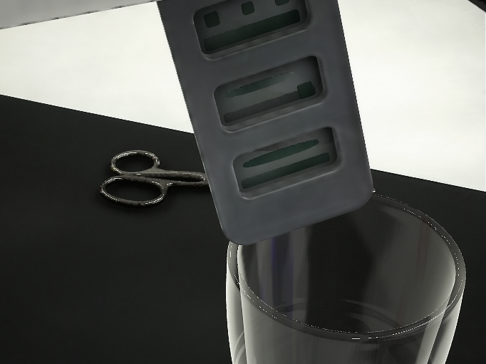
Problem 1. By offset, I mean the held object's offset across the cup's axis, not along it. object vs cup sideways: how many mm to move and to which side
15.0 mm, right

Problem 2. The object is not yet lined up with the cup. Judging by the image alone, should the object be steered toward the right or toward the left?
Toward the right

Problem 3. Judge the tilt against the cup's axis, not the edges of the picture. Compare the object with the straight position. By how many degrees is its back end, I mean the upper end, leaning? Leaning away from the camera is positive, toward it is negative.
+2°

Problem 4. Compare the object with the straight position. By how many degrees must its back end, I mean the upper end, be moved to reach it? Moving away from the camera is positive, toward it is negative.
-2°

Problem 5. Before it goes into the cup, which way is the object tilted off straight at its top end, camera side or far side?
Far side

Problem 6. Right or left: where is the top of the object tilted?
left

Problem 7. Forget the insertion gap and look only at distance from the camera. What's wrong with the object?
Too close to the camera.

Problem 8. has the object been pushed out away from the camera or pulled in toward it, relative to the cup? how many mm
pulled in toward the camera, 3.6 mm

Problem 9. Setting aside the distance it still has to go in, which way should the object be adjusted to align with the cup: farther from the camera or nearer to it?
Farther
